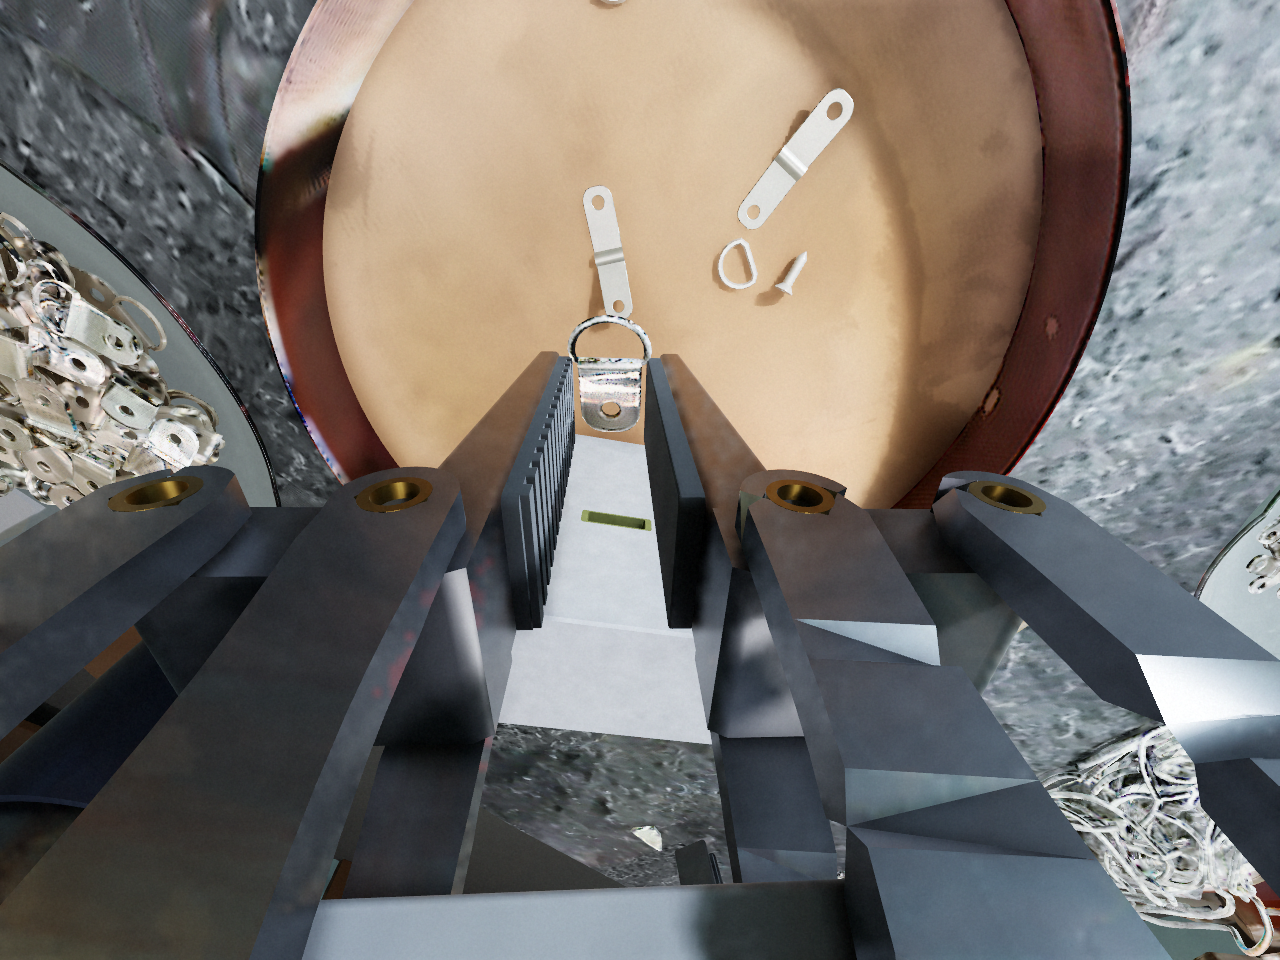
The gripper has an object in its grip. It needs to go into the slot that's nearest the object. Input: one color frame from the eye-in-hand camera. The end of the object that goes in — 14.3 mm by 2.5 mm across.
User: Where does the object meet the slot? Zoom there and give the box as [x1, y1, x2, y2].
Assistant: [420, 220, 790, 590]
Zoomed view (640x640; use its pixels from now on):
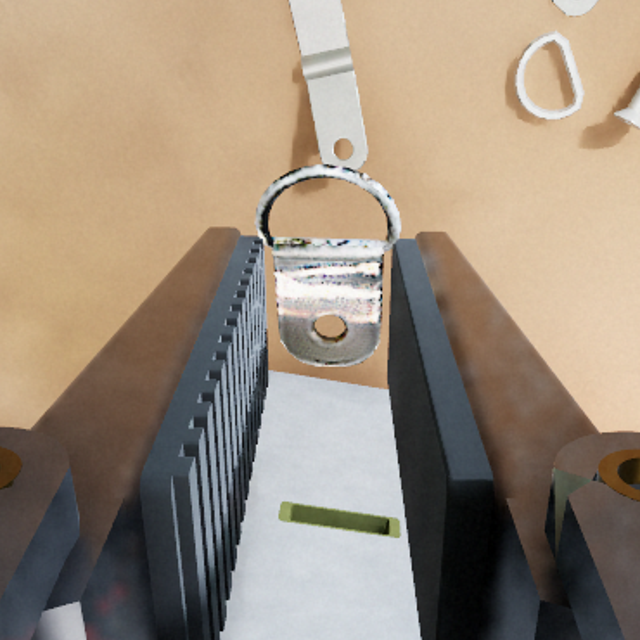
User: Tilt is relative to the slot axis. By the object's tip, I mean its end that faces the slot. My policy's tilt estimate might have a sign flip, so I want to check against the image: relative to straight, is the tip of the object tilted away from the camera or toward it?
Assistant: The tip is tilted away from the camera.
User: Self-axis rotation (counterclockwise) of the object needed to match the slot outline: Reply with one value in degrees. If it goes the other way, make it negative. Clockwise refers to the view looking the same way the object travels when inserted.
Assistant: -0.3
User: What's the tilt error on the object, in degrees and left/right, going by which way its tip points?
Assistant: 8.0° right
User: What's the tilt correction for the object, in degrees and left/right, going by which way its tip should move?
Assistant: 8.0° left
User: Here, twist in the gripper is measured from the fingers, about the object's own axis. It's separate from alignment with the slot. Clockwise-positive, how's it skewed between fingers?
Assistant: +2.9°
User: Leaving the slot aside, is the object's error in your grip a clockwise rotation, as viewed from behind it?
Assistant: Yes
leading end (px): (330, 365)
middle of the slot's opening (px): (340, 519)
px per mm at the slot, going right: 6.2
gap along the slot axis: 27 mm
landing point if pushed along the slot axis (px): (305, 513)
